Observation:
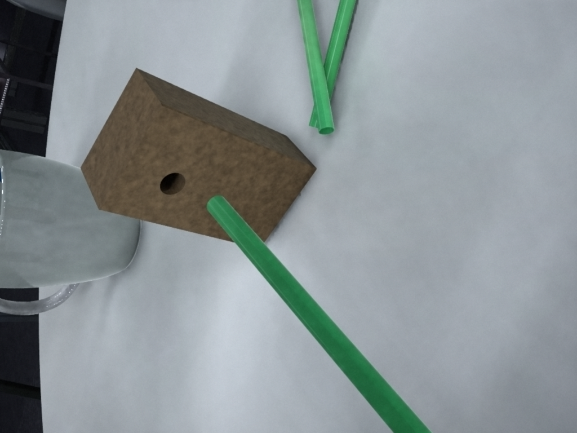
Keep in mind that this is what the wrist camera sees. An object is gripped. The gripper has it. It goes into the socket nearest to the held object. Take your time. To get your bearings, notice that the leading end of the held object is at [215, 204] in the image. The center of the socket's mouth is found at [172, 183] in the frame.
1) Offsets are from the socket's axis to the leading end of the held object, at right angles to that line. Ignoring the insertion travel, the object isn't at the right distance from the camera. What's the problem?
It's too close to the camera.
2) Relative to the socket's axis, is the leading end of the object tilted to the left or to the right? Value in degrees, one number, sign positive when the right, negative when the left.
-5
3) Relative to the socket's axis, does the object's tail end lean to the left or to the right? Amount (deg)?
right, 5°
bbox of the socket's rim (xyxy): [159, 172, 185, 194]
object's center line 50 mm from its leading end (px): [294, 294]
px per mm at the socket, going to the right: 2.4
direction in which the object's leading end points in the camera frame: [-0.55, -0.56, 0.62]
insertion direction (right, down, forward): [-0.47, -0.60, 0.65]
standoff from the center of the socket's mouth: 43 mm
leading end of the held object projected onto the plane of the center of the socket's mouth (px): [174, 142]
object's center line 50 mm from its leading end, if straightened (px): [281, 301]
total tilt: 5°
